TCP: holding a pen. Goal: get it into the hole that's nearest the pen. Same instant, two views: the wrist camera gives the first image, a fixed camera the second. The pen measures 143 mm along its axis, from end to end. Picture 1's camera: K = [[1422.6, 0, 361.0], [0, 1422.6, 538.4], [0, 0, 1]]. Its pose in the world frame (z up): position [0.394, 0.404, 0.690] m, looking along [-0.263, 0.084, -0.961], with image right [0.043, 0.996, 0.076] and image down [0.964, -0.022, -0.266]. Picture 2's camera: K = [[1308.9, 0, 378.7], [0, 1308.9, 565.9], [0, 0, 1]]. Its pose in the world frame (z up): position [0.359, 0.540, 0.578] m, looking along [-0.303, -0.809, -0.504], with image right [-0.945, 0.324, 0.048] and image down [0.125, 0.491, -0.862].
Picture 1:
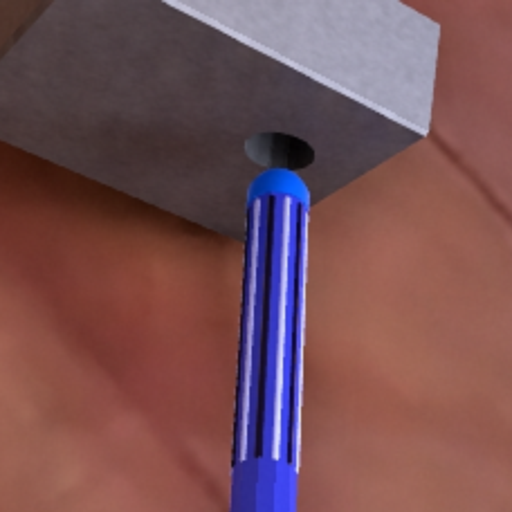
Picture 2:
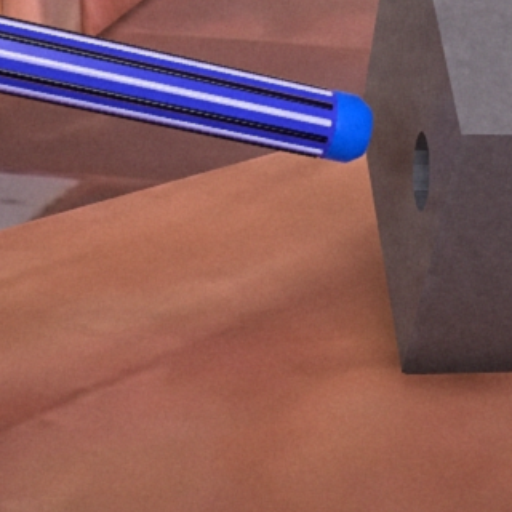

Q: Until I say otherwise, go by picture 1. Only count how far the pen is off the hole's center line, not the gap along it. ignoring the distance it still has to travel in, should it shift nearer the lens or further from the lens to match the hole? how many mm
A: further from the lens, 4.2 mm
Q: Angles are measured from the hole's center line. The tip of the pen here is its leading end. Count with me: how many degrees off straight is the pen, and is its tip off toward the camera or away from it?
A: 12 degrees, away from the camera.
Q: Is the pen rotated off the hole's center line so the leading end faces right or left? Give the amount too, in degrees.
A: Left, 4 degrees
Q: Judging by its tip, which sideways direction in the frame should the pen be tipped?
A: Right
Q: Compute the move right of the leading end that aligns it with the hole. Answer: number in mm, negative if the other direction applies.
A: -0.4
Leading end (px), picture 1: [278, 183]
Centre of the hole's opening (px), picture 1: [279, 151]
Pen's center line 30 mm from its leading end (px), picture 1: [267, 414]
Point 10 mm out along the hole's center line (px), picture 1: [268, 230]
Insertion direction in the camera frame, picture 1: [0.11, -0.96, 0.27]
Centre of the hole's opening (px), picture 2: [421, 172]
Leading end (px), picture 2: [364, 132]
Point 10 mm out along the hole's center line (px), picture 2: [327, 171]
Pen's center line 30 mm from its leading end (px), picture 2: [68, 69]
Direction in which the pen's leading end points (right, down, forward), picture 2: [0.94, 0.09, 0.34]
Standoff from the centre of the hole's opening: 6.4 mm
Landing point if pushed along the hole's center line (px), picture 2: [424, 132]
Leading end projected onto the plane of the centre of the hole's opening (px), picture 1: [285, 132]
